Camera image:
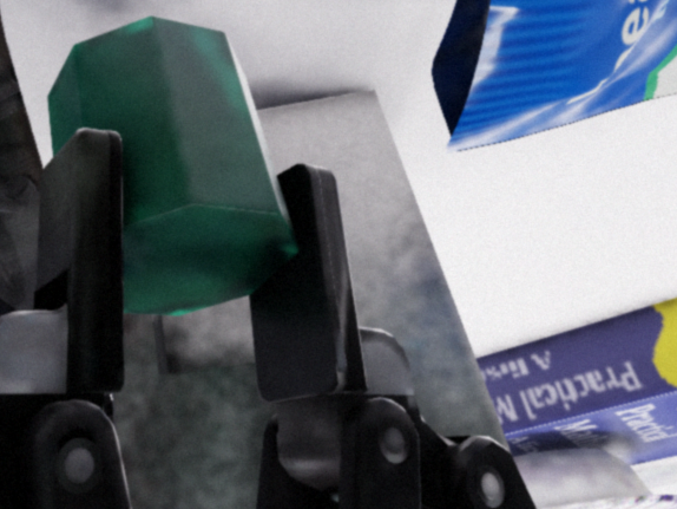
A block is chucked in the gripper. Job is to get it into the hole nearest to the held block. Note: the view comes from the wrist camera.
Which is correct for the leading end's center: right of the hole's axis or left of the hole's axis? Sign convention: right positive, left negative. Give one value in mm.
-5.0

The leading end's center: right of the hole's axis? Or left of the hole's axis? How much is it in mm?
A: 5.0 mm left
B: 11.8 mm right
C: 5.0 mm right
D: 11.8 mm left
A

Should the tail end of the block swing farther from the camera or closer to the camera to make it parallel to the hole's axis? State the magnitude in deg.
0 degrees

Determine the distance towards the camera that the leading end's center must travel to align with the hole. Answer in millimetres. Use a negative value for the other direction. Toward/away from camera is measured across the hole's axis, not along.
-1.4

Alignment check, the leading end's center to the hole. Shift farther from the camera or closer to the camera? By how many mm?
Farther, 1.4 mm

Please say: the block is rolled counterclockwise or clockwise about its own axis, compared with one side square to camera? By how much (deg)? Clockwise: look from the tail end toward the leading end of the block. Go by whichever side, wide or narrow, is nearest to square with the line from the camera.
Clockwise, 21 degrees

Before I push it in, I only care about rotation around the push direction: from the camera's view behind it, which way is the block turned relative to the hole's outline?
Counterclockwise

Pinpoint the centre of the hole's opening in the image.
x=230, y=272

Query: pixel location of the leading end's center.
x=196, y=212

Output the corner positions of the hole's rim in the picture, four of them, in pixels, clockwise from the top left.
x=140, y=207, x=293, y=180, x=337, y=348, x=158, y=378

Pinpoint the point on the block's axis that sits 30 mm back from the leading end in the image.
x=143, y=139

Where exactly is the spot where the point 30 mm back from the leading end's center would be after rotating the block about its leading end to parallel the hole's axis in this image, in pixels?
x=177, y=129

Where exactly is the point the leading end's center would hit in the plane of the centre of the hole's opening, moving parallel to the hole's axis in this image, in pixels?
x=211, y=281
